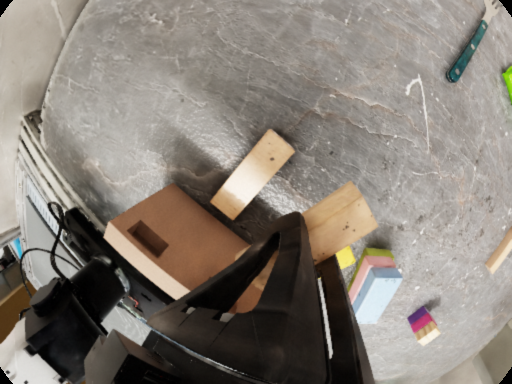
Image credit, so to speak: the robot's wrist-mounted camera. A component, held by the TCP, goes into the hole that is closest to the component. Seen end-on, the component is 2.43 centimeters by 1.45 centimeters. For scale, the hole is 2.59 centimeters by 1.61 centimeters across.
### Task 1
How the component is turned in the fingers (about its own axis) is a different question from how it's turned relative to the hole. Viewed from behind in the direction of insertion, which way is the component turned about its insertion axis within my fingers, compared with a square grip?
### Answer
Anticlockwise
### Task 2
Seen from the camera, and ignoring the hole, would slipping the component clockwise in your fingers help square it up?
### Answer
Yes
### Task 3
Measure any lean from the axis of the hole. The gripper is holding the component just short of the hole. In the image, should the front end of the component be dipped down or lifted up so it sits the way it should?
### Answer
down
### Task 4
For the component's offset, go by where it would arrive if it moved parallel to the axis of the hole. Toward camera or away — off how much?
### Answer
1.6 mm away from the camera.
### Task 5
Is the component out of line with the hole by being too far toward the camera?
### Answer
No
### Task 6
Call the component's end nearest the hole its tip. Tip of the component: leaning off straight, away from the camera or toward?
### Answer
Toward
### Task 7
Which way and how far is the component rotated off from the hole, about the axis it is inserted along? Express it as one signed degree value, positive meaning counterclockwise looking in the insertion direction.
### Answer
+16°
